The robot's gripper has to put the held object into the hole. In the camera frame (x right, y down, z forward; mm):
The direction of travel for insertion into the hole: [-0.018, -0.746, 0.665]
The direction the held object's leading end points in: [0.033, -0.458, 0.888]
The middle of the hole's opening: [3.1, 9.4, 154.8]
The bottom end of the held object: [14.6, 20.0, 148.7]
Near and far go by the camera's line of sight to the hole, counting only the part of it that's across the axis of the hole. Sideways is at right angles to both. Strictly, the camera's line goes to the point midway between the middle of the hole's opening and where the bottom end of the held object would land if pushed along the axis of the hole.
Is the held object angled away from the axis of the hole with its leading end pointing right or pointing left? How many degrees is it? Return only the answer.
1° right
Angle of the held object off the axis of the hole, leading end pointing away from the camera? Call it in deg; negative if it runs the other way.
21
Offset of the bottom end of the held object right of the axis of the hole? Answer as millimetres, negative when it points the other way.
11
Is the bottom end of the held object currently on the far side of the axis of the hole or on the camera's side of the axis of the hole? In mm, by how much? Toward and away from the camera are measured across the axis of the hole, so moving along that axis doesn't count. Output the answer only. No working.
3 mm to the far side
